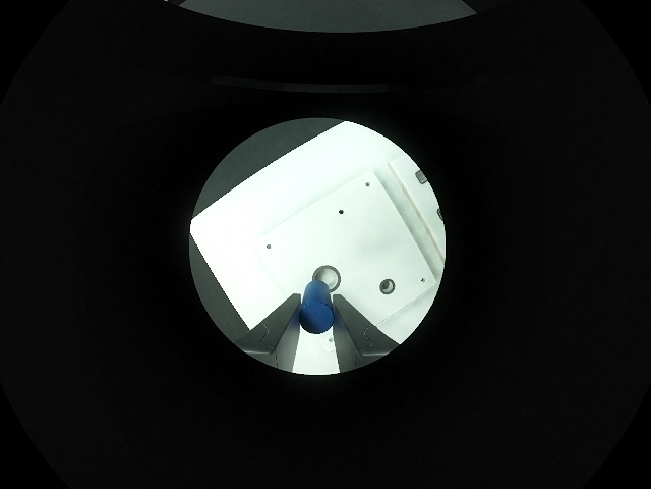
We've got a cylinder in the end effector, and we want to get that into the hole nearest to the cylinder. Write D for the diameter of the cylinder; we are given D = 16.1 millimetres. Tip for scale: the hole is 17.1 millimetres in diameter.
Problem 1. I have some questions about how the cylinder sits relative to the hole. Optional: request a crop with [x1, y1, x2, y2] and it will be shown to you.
[250, 230, 360, 340]
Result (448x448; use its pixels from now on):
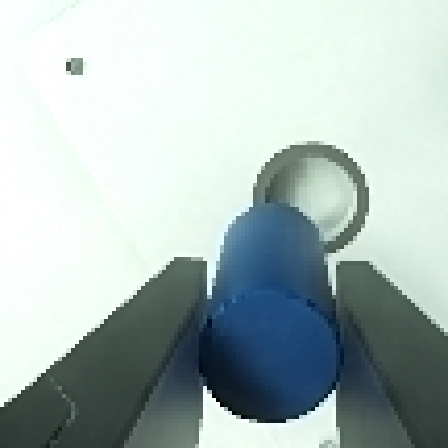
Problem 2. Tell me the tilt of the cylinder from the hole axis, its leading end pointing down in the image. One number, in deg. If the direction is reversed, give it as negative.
-0.5
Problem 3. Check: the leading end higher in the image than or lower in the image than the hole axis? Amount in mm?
lower, 2 mm
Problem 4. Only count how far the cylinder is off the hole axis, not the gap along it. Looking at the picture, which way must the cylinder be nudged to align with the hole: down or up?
Up
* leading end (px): [273, 252]
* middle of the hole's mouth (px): [311, 200]
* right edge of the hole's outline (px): [356, 200]
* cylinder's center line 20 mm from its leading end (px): [271, 287]
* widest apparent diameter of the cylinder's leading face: 102 px
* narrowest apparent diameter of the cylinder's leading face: 98 px
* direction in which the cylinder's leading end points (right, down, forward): [-0.03, -0.05, 1.00]
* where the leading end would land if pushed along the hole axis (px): [274, 212]
